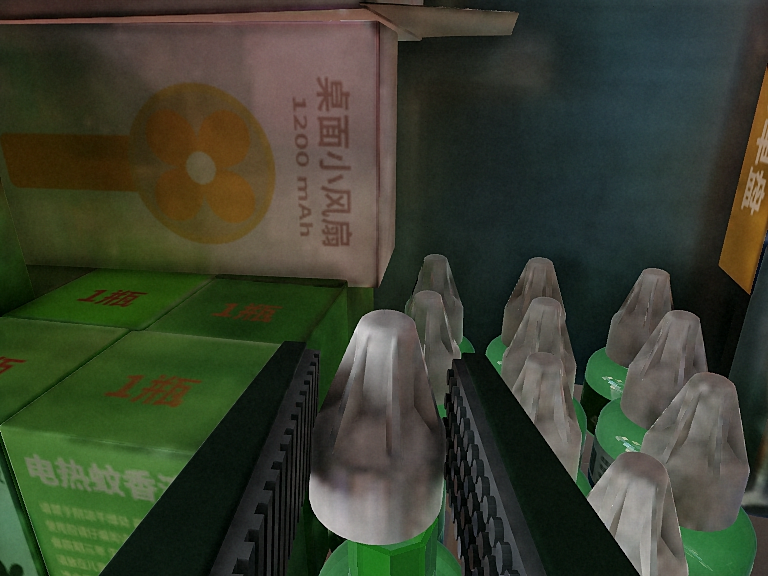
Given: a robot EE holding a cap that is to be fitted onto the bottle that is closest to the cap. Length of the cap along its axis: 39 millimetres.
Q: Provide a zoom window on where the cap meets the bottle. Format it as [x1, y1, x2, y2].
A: [180, 156, 600, 576]
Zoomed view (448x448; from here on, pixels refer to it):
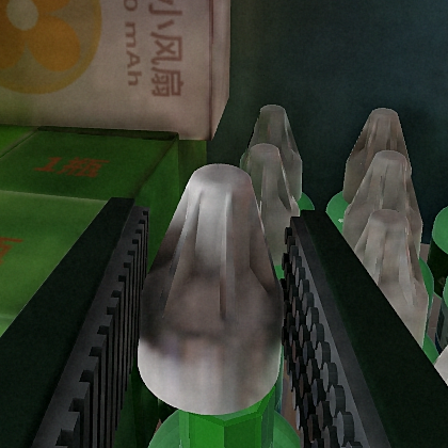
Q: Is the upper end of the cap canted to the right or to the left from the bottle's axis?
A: Right
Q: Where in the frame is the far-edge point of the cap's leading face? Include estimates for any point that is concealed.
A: [209, 312]
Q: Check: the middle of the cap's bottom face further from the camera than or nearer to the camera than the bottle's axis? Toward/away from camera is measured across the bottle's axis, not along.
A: Nearer
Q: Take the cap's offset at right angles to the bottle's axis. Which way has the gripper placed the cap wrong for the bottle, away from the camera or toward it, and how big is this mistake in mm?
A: Toward the camera, 10.9 mm.
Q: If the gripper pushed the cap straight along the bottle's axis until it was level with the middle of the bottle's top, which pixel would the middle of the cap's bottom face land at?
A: [209, 427]
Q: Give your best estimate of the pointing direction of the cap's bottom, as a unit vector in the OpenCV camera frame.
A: [-0.06, 0.93, 0.37]
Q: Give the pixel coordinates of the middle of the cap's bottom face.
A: [208, 358]
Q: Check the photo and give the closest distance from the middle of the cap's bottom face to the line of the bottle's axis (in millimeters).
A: 11.5
